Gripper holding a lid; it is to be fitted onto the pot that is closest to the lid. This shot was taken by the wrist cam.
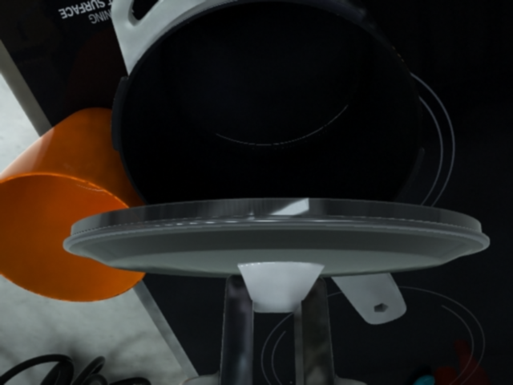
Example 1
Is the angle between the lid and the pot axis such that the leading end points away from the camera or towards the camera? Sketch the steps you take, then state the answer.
If it were straight, the lid would be seen about 43° from end-on
It's seen about 82° from end-on
Its rear end leans 82 - 43 = 39° away from the camera, so its leading end points towards the camera
Answer: towards
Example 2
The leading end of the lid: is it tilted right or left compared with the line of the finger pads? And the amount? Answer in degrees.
1° left
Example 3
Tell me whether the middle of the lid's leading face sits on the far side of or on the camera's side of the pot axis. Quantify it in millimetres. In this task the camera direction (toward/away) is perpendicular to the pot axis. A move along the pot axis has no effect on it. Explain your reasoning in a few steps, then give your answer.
Leading end at (273, 237), pot at (268, 150)
Gap along the axis ≈ 54.5 mm
Pushed straight on, it lands at (270, 136)
Its miss has a component of 13.9 px towards the camera
Scale that way ≈ 2.27 px/mm
Offset = 13.9 / 2.27 = 6.1 mm
Answer: 6.1 mm to the camera's side
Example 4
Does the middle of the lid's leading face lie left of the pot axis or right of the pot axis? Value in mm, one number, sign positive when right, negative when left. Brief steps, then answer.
Leading end at (273, 237), pot at (268, 150)
Gap along the axis ≈ 54.5 mm
Pushed straight on, it lands at (270, 136)
Its miss has a component of 1.6 px right
Scale that way ≈ 2.68 px/mm
Offset = 1.6 / 2.68 = 0.6 mm
Answer: +0.6
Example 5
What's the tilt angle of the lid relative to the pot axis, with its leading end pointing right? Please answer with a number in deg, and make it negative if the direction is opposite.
+1
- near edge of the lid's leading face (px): (267, 197)
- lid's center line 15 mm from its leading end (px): (273, 290)
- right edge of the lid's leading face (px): (466, 236)
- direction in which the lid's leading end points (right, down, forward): [0.00, -0.98, 0.22]
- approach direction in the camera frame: [0.00, -0.62, 0.79]
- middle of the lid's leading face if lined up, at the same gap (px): (271, 252)
